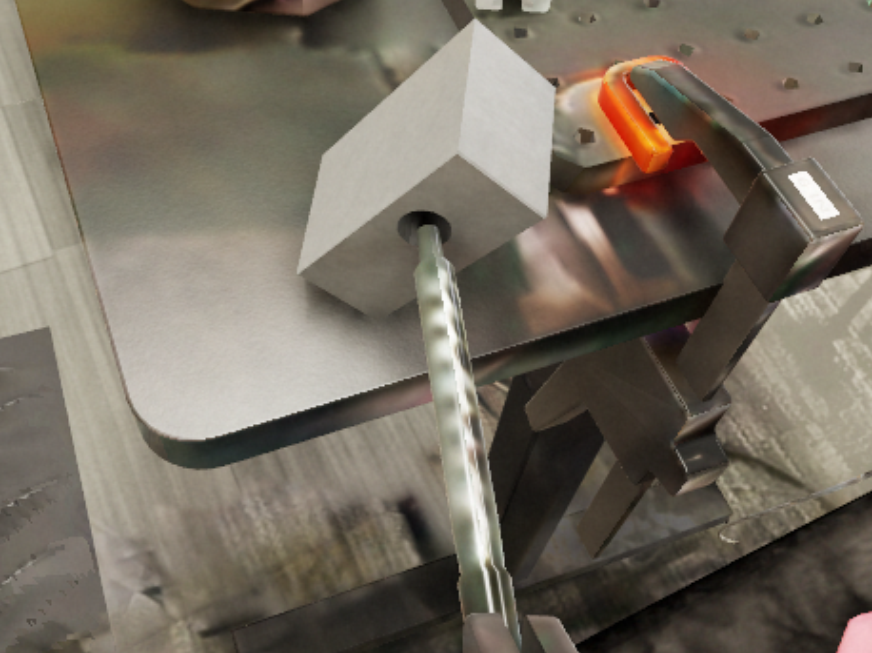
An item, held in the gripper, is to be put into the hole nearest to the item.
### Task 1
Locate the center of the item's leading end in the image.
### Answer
(427, 232)
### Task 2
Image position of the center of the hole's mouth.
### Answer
(424, 229)
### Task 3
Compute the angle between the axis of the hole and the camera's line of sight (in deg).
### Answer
49 degrees
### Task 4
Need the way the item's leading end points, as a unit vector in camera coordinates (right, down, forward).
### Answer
[-0.09, -0.87, 0.48]
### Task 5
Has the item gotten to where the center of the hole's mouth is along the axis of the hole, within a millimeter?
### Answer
Yes
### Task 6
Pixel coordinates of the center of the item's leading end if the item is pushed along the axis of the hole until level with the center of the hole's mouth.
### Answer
(427, 229)
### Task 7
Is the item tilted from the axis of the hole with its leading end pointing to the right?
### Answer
No
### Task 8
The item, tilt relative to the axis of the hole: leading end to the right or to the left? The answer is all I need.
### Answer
Left
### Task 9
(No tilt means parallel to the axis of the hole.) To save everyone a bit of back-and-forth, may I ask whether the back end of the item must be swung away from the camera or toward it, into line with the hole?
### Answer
Away
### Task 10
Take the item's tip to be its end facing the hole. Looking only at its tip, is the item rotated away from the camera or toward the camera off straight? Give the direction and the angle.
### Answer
Away from the camera, 3°
